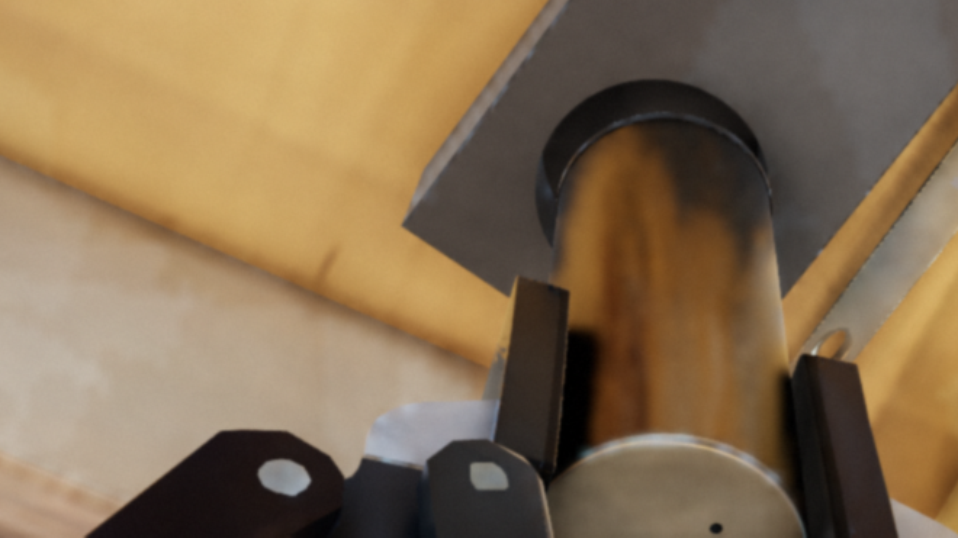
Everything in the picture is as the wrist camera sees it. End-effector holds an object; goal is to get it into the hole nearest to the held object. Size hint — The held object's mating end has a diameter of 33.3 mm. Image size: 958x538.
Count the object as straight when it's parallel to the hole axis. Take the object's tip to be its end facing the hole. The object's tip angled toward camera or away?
toward

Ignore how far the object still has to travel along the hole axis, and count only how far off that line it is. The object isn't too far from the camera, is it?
No, it isn't.

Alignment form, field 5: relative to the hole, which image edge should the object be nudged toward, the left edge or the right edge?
Left edge

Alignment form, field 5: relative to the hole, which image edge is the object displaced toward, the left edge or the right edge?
Right edge

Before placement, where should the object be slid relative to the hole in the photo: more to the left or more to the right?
It should be slid more to the left.
